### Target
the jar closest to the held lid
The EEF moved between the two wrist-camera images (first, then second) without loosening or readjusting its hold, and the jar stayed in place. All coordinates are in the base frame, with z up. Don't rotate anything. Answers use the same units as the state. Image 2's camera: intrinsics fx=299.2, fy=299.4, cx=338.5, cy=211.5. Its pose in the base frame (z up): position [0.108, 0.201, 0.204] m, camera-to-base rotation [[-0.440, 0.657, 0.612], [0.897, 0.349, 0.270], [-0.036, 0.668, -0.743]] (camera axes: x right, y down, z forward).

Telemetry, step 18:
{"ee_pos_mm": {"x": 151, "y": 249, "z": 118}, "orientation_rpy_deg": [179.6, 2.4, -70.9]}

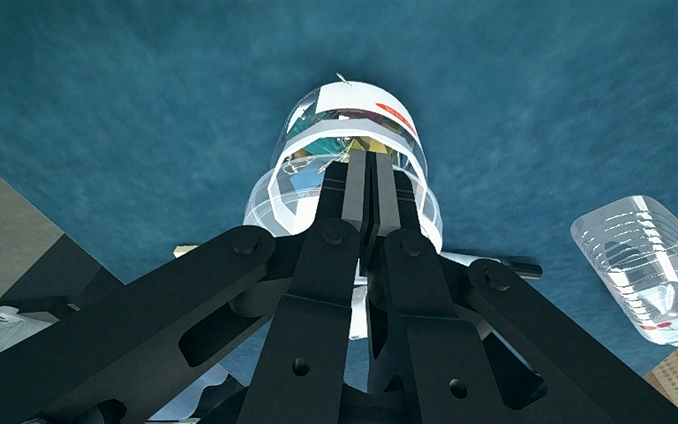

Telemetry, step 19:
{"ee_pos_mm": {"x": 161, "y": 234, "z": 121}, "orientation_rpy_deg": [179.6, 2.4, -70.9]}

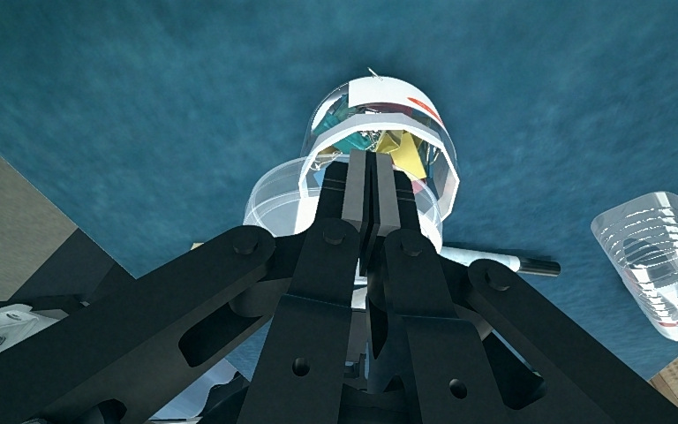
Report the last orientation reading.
[179.6, 2.4, -70.9]

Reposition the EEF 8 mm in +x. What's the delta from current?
{"x": 8, "y": 0, "z": 0}
